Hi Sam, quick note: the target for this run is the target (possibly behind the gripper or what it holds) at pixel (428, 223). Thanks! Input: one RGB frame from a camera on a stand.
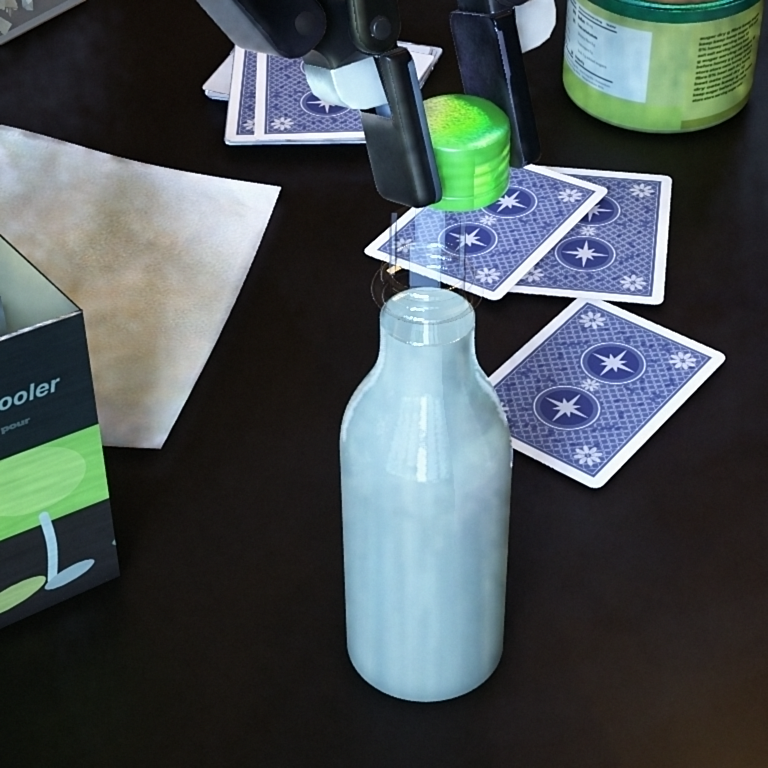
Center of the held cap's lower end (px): (456, 181)
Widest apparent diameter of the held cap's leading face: 106 px
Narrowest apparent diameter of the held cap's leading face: 59 px
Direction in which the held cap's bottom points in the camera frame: [0.02, 0.76, 0.65]
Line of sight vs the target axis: 54°
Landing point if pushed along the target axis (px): (455, 244)
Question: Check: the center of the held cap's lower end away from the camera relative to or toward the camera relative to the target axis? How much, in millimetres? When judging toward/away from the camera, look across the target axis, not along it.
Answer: Toward, 8.8 mm
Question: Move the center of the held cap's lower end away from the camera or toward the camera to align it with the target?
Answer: Away
